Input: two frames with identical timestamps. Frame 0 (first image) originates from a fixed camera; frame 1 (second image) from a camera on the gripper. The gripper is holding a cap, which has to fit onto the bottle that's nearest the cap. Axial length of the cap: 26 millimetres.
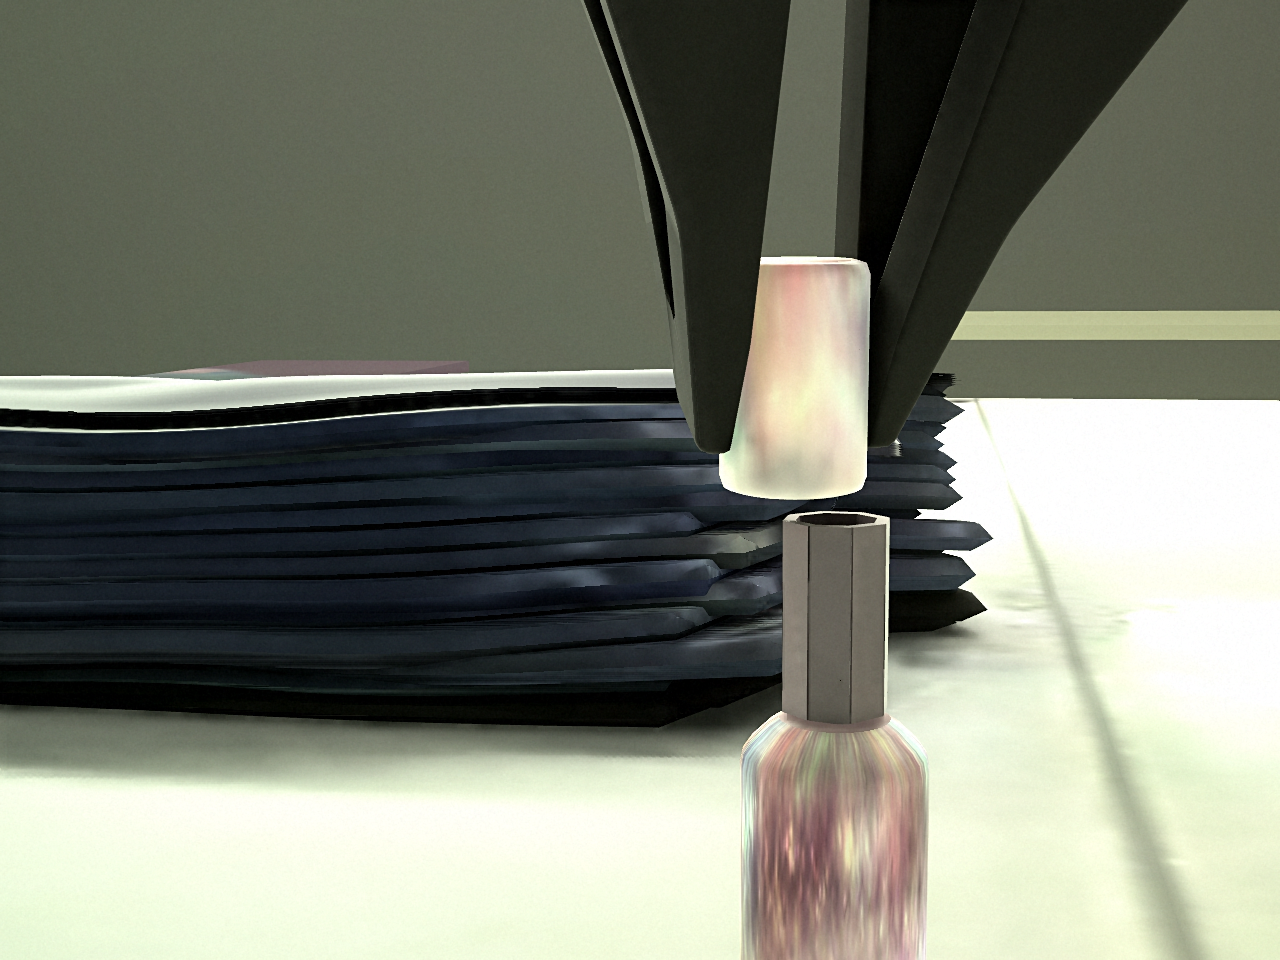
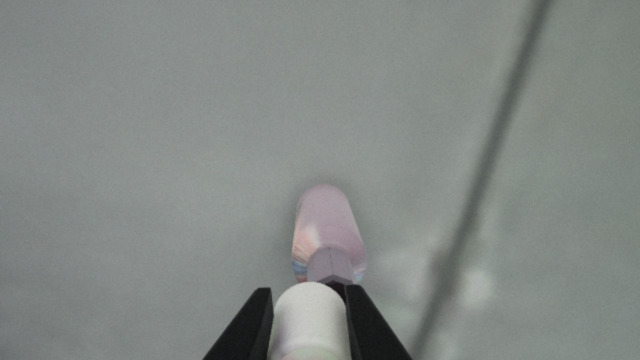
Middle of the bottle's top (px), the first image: (836, 519)
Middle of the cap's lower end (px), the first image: (792, 487)
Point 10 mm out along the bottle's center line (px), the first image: (837, 433)
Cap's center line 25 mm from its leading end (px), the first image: (794, 268)
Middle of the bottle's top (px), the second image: (333, 300)
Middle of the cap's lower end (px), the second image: (310, 313)
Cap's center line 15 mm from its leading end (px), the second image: (309, 348)
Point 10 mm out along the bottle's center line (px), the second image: (335, 317)
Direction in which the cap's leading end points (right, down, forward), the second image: [-0.01, -0.22, 0.98]
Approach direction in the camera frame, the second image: [-0.02, -0.16, 0.99]
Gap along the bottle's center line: 4.1 mm
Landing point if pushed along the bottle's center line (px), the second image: (310, 306)
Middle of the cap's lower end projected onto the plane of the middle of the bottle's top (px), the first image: (792, 522)
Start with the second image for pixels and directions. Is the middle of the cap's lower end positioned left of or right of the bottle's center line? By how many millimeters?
Left, 5.7 mm
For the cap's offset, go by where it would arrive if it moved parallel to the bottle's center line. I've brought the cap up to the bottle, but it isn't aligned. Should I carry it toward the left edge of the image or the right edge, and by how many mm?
The right edge, 5.7 mm
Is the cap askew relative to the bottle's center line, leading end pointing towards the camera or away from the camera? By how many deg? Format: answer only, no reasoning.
Towards, 3°
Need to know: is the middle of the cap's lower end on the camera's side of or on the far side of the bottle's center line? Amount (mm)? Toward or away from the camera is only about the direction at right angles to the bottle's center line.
Far side, 1.2 mm
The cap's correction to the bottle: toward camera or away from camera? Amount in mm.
Toward camera, 1.2 mm.
